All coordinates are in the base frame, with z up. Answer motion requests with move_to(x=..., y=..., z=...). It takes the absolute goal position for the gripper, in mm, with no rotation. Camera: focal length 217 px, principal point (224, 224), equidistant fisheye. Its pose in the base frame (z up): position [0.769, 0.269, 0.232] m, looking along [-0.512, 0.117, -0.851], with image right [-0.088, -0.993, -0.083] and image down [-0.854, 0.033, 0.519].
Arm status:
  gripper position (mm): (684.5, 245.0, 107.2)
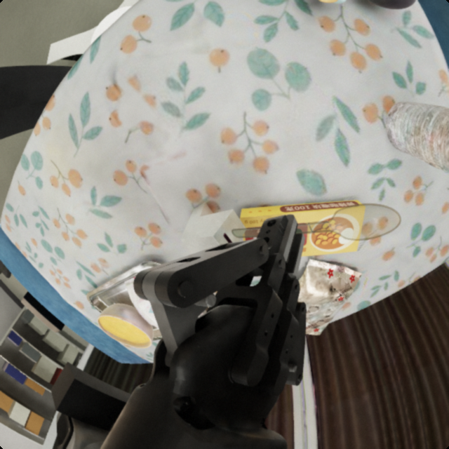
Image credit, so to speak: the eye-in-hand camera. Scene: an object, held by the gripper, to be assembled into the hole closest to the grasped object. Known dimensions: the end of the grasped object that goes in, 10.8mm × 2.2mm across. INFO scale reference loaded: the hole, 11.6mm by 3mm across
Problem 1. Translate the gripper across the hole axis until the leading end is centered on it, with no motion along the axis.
move_to(x=682.8, y=248.4, z=113.6)
